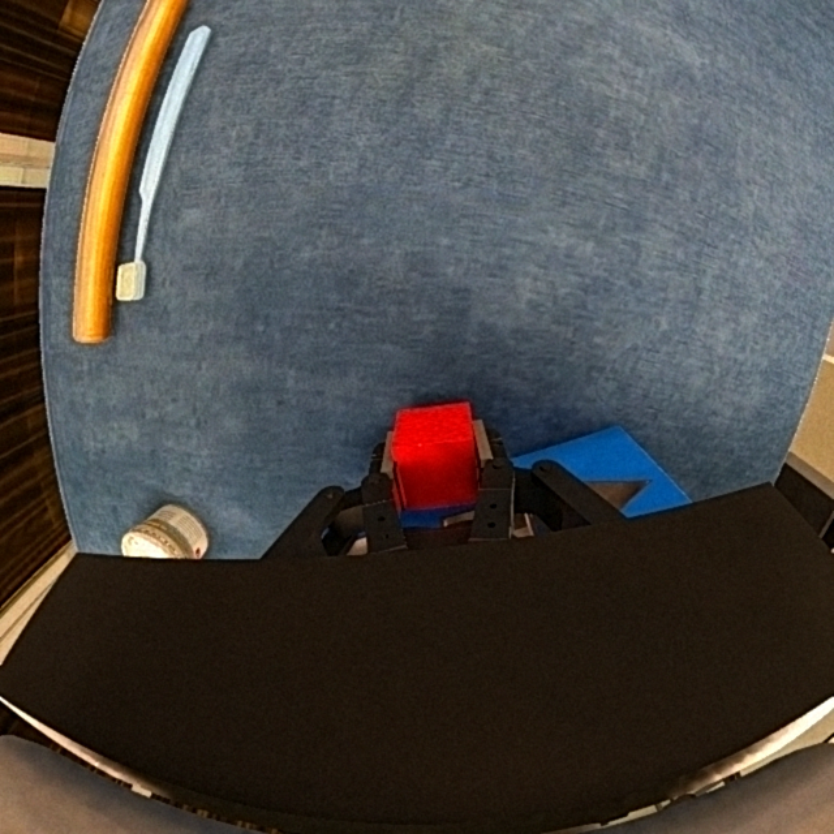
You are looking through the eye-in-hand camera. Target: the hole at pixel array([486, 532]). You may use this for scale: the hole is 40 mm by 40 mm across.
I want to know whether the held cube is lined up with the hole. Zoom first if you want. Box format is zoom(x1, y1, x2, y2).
zoom(370, 390, 620, 640)
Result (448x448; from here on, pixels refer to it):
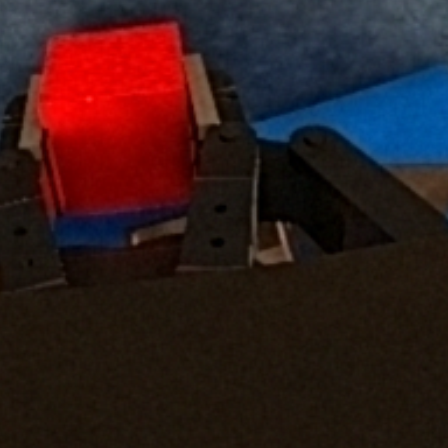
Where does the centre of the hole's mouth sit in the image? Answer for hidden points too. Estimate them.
(208, 255)
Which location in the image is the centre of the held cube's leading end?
(129, 170)
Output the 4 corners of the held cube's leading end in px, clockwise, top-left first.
(71, 141), (187, 128), (197, 203), (63, 216)
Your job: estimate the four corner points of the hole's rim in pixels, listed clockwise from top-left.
(132, 231), (270, 193), (299, 283), (134, 326)
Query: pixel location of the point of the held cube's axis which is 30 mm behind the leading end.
(114, 76)
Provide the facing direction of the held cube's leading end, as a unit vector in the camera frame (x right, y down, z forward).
[0.16, 0.88, 0.45]
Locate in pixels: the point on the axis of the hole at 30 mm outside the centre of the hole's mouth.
(177, 159)
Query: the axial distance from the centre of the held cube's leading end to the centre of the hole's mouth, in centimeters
1.67 cm
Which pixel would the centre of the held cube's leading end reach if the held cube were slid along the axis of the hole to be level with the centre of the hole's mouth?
(146, 218)
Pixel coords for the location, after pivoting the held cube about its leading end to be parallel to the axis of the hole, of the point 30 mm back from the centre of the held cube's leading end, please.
(95, 74)
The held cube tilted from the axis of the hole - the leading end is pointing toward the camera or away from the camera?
Away
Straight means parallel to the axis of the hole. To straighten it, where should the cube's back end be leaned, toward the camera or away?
It should be leaned away from the camera.
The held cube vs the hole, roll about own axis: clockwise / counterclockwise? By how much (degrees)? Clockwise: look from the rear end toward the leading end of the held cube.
Clockwise, 2°
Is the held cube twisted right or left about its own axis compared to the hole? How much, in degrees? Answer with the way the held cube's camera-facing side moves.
Left, 2°
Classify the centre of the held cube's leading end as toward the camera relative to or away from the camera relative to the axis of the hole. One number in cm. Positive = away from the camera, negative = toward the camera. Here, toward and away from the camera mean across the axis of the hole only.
+2.66
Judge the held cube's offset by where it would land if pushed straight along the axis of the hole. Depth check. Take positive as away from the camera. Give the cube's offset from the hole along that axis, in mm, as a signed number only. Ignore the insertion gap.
+26.6
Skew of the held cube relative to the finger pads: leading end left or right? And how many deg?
0°
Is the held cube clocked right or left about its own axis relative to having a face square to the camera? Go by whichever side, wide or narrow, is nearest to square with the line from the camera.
Left
